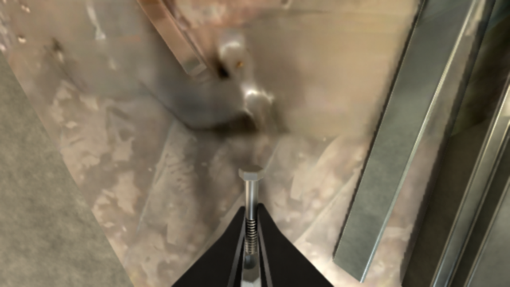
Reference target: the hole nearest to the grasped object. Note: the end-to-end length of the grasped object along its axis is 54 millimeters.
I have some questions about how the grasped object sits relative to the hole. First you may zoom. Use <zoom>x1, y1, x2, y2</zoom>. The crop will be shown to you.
<zoom>200, 187, 300, 287</zoom>
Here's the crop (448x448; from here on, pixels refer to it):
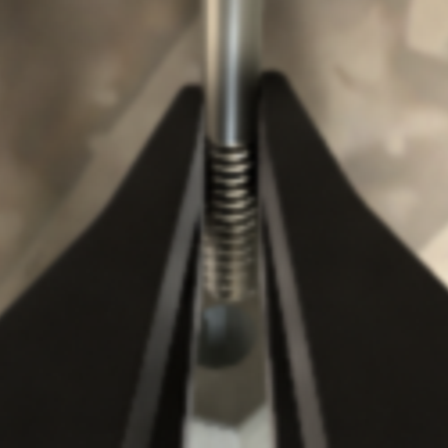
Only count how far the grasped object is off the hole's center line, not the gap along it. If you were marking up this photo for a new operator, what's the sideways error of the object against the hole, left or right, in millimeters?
Right, 2 mm
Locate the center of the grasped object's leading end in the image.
[231, 282]
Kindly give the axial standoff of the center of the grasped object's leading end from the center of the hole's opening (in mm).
8 mm
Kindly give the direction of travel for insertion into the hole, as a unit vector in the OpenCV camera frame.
[0.09, 0.98, 0.19]
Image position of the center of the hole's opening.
[219, 335]
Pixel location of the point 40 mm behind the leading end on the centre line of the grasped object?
[231, 17]
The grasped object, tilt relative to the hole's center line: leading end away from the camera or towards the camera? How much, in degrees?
Away, 1°
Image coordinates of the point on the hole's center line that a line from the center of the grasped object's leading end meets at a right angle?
[214, 285]
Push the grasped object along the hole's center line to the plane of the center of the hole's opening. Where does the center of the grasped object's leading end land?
[237, 333]
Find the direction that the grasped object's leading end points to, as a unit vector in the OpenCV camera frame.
[0.00, 0.98, 0.19]
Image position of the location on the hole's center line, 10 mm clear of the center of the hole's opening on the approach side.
[213, 274]
